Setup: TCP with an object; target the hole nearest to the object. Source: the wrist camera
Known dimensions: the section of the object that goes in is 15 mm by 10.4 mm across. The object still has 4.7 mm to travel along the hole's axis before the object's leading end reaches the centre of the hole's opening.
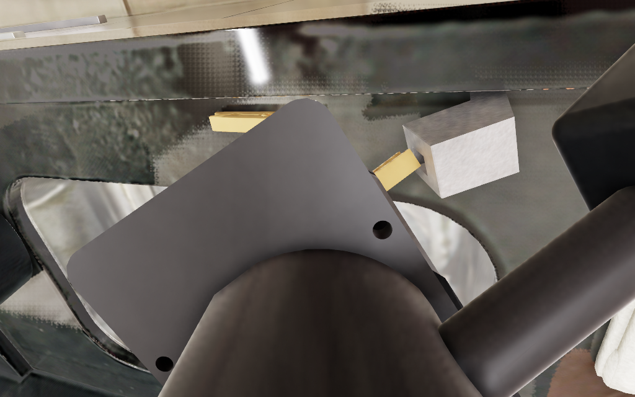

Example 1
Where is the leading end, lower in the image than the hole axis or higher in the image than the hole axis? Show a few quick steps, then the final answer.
Leading end at (409, 158), hole at (419, 161)
Gap along the axis ≈ 4.7 mm
Pushed straight in, it lands at (417, 155)
Its miss has a component of 5.9 px toward the top of the picture
Scale that way ≈ 1.94 px/mm
Offset = 5.9 / 1.94 = 3.0 mm
Final answer: Higher
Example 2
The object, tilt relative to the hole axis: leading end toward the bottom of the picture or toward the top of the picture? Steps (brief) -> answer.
Leading end at (409, 158)
10 mm back along its center line: (394, 169)
If it were straight, that would be at (390, 165)
The difference has a component of 5.6 px toward the bottom of the picture
At about 1.94 px/mm, that's 5.6 / 1.94 = 2.9 mm
Its rear end leans asin(2.9 / 10) = 17° that way, so its leading end points toward the top of the picture
Final answer: Up
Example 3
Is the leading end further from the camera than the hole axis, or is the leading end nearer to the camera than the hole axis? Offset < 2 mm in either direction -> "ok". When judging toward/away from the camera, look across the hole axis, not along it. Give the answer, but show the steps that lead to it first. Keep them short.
Leading end at (409, 158), hole at (419, 161)
Gap along the axis ≈ 4.7 mm
Pushed straight in, it lands at (417, 155)
Its miss has a component of 0.2 px further from the camera
Scale that way ≈ 0.5 px/mm
Offset = 0.2 / 0.5 = 0.4 mm
Final answer: ok
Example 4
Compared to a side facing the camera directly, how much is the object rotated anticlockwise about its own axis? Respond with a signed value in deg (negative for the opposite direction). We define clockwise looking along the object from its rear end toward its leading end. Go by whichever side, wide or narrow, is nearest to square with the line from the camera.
-10
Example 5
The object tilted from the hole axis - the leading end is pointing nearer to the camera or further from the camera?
Further
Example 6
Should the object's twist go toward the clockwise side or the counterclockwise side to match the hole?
clockwise
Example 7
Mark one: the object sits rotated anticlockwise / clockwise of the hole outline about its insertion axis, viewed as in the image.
anticlockwise
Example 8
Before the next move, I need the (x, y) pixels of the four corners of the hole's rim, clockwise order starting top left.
(412, 146), (423, 156), (427, 176), (416, 165)
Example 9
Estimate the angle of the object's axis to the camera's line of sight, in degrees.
68°
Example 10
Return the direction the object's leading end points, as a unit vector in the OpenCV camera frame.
[0.80, -0.59, 0.13]
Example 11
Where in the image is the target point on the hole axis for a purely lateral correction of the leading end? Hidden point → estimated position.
(411, 164)
